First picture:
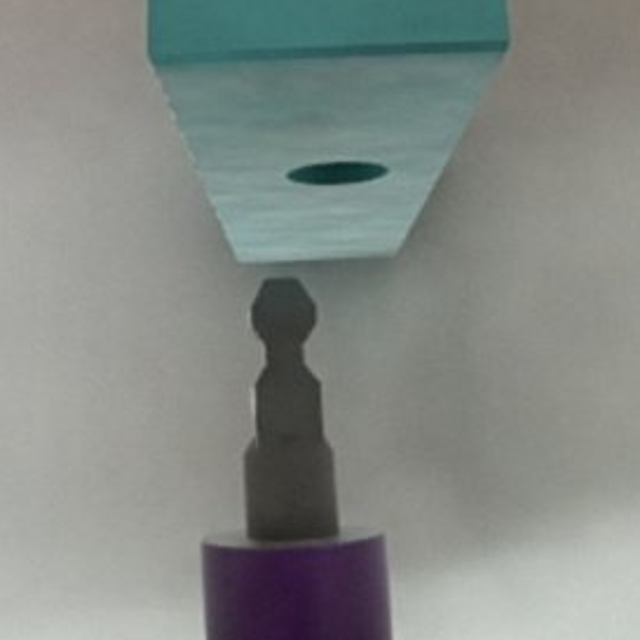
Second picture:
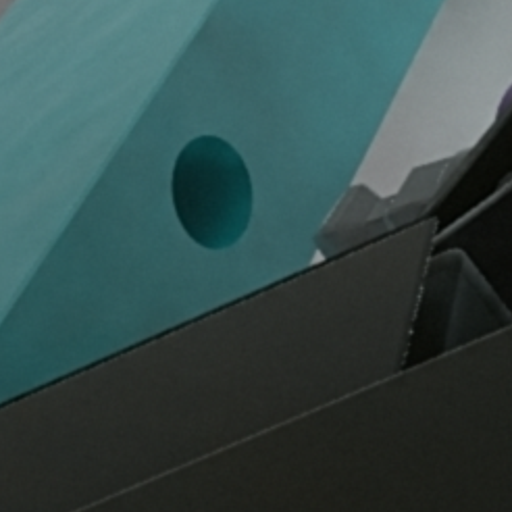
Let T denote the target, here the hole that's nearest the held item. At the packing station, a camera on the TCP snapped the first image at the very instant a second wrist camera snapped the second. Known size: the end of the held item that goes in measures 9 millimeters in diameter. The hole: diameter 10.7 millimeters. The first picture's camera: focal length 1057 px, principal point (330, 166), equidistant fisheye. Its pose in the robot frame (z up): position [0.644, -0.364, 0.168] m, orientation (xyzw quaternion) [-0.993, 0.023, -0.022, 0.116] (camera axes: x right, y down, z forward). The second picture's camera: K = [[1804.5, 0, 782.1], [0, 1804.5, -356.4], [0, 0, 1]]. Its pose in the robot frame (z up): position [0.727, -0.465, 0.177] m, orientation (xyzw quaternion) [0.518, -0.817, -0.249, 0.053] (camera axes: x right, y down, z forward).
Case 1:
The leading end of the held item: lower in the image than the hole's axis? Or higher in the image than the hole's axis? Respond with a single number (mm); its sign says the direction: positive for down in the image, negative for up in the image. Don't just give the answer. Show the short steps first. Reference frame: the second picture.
Leading end at (326, 242), hole at (213, 191)
Gap along the axis ≈ 11.1 mm
Pushed straight in, it lands at (234, 268)
Its miss has a component of 79.8 px down in the image
Scale that way ≈ 10.89 px/mm
Offset = 79.8 / 10.89 = 7.3 mm
Answer: +7.3
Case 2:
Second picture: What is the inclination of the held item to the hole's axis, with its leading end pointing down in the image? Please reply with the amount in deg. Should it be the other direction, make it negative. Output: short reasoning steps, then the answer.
Leading end at (326, 242)
10 mm back along its center line: (413, 216)
If it were straight, that would be at (414, 217)
The difference has a component of 0.5 px up in the image
At about 11.46 px/mm, that's 0.5 / 11.46 = 0.0 mm
Its tail end leans asin(0.0 / 10) = 0° that way
Answer: 0
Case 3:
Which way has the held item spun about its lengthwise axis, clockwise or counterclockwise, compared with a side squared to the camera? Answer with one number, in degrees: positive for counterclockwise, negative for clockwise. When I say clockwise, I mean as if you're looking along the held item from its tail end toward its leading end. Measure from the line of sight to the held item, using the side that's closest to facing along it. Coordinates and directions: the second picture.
+31
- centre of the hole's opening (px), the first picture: (337, 173)
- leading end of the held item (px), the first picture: (279, 279)
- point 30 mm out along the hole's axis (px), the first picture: (353, 467)
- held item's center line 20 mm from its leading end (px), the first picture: (290, 484)
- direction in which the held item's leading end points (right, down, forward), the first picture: [-0.05, -0.97, 0.23]
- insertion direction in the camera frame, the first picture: [-0.05, -0.97, 0.23]
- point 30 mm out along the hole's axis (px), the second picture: (470, 113)
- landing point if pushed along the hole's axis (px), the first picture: (275, 168)
